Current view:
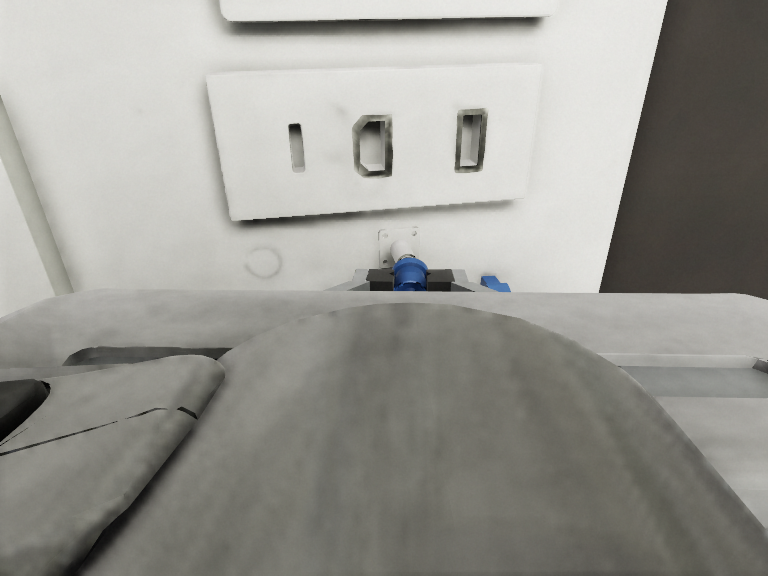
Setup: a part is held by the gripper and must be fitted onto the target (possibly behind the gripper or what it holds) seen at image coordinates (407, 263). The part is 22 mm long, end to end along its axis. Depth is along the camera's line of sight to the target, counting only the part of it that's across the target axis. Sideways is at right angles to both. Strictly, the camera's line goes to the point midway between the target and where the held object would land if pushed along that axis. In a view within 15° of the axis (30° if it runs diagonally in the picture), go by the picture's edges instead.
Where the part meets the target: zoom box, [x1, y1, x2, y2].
[360, 220, 460, 320]
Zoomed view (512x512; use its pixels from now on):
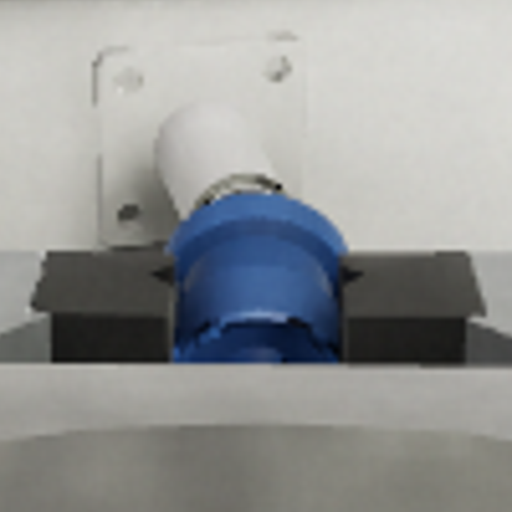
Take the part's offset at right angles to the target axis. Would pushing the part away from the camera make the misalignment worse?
Yes
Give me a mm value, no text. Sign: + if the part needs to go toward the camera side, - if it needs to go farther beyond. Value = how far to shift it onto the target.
2.5
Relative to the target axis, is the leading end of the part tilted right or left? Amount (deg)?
15 deg right
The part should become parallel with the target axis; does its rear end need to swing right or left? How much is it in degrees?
15 deg right
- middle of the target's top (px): (243, 224)
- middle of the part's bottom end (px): (256, 266)
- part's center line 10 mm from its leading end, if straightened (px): (287, 328)
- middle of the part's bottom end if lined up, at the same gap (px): (250, 239)
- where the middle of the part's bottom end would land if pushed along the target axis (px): (249, 252)
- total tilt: 15 deg
